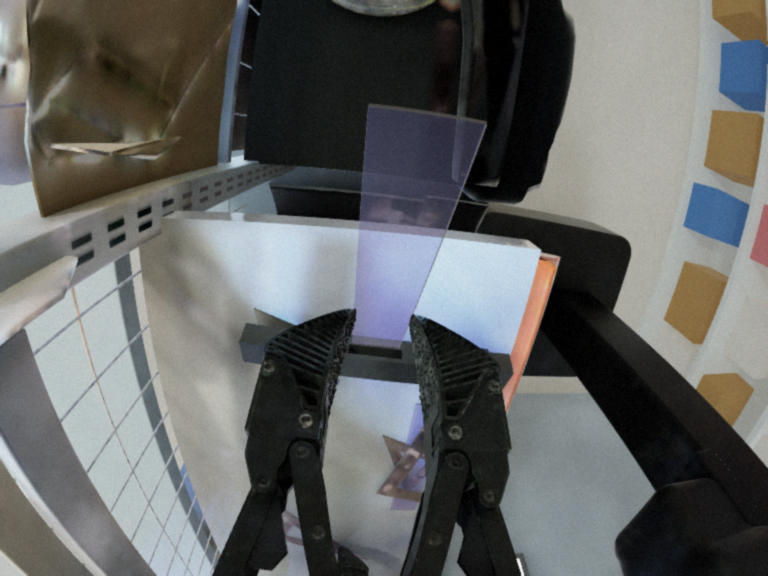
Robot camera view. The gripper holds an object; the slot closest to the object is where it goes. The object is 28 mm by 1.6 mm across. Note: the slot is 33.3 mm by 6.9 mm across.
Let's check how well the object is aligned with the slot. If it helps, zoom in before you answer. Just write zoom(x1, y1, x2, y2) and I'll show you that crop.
zoom(260, 150, 510, 400)
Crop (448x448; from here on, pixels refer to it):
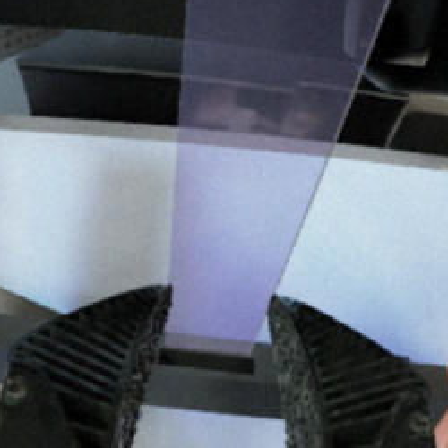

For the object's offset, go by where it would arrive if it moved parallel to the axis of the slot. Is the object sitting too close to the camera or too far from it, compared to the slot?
Too close

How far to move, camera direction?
2 mm away from the camera.

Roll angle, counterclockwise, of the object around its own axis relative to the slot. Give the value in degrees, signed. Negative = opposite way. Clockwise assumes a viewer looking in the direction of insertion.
0

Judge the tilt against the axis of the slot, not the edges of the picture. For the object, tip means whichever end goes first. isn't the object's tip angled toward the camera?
no

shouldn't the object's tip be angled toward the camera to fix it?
yes
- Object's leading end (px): [207, 350]
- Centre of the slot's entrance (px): [206, 361]
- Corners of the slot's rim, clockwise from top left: [159, 347], [254, 358], [254, 374], [157, 363]
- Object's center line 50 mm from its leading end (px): [221, 288]
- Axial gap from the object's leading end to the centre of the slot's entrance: 8 mm
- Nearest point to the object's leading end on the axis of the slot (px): [209, 347]
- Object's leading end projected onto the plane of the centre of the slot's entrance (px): [204, 364]
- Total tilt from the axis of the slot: 19 degrees
